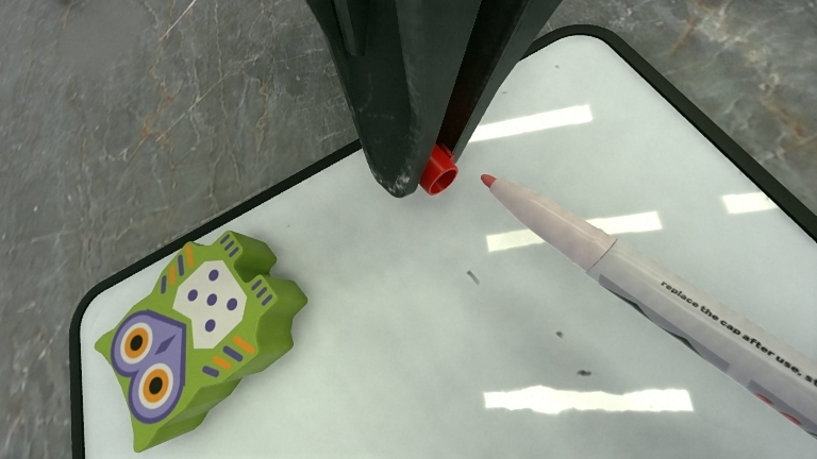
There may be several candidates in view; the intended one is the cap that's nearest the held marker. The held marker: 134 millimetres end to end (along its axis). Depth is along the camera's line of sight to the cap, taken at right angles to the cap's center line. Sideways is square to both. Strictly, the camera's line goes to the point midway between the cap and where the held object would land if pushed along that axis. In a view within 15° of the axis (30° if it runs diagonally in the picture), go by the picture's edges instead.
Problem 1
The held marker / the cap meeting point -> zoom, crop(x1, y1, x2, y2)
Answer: crop(420, 100, 600, 280)
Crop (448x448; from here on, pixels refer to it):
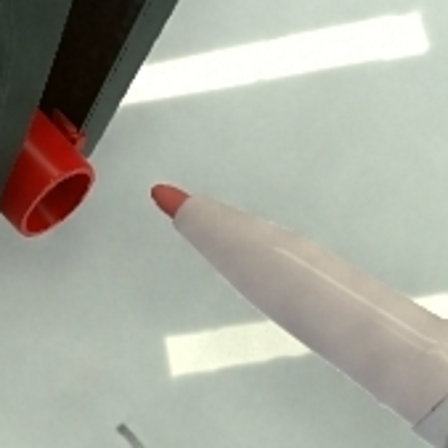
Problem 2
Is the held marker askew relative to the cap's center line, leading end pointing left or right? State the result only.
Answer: Left
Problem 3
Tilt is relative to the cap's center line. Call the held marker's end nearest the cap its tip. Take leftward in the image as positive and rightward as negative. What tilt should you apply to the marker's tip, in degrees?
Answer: -10°
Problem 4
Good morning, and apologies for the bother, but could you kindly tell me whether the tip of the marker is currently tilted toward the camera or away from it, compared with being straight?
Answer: Away
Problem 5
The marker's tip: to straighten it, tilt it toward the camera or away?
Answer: Toward, by 3°.
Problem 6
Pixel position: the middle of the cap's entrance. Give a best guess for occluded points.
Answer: [57, 203]
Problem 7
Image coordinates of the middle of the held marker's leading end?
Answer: [153, 188]
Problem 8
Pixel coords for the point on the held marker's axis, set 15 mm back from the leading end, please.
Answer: [274, 269]
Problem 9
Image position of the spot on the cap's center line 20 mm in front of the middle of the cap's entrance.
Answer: [183, 341]
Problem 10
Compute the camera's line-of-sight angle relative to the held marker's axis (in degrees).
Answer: 70
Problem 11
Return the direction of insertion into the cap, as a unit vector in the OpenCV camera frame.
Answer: [-0.58, -0.74, 0.33]
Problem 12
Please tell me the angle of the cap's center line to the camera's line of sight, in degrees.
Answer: 68
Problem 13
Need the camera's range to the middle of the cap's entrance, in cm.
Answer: 7.9 cm
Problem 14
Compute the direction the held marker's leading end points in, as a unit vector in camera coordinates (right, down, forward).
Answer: [-0.68, -0.61, 0.41]
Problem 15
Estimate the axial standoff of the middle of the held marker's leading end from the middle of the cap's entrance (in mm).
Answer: 5.4
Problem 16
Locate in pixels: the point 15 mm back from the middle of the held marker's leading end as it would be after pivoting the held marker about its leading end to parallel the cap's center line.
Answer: [254, 291]
